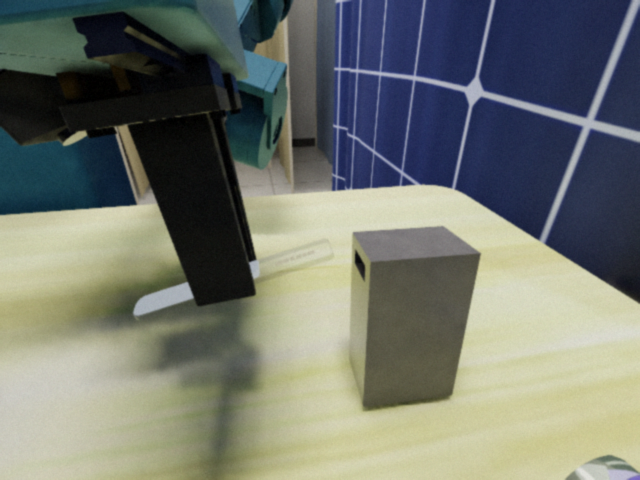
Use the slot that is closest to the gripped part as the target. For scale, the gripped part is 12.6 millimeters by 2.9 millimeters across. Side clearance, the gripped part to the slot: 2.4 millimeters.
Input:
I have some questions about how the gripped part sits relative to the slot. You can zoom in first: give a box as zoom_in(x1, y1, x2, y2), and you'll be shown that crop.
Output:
zoom_in(200, 160, 380, 340)
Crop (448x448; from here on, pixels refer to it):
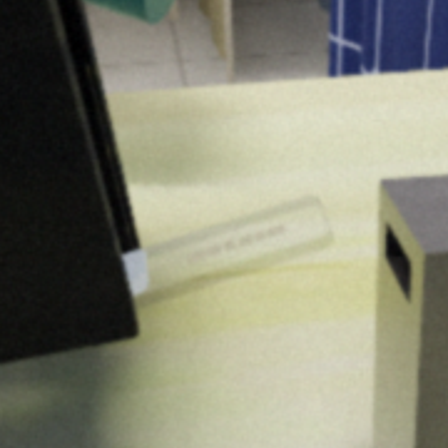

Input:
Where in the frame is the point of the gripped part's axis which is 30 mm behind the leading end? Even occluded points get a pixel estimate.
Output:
[163, 269]

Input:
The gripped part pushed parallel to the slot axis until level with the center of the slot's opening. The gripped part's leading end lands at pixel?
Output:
[392, 212]

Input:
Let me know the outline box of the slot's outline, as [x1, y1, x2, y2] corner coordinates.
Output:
[385, 220, 411, 305]

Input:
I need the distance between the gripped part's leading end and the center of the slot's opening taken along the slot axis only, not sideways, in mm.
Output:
12 mm

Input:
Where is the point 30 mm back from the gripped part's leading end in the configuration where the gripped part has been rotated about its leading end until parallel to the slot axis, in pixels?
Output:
[153, 229]

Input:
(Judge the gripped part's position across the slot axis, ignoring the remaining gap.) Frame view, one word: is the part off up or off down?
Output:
up

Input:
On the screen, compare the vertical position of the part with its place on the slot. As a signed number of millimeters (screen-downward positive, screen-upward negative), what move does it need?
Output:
+8 mm

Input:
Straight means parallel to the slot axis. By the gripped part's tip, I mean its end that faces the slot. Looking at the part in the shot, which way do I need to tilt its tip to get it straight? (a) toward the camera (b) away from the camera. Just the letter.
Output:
b

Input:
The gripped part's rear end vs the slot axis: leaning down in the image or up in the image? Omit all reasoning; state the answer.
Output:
Down

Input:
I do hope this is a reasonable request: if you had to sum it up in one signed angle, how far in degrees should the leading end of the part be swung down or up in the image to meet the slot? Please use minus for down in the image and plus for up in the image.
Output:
-14°

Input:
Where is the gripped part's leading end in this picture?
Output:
[326, 217]

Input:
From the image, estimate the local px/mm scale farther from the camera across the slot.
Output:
1.3

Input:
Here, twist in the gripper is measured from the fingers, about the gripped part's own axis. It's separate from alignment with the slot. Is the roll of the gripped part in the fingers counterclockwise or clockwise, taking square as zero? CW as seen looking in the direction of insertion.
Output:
Clockwise

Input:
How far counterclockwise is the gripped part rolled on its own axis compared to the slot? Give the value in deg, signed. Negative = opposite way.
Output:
-13

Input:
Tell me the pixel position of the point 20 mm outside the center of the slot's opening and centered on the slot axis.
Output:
[285, 269]

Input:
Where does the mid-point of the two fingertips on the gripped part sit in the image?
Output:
[74, 307]

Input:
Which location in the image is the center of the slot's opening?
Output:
[397, 260]
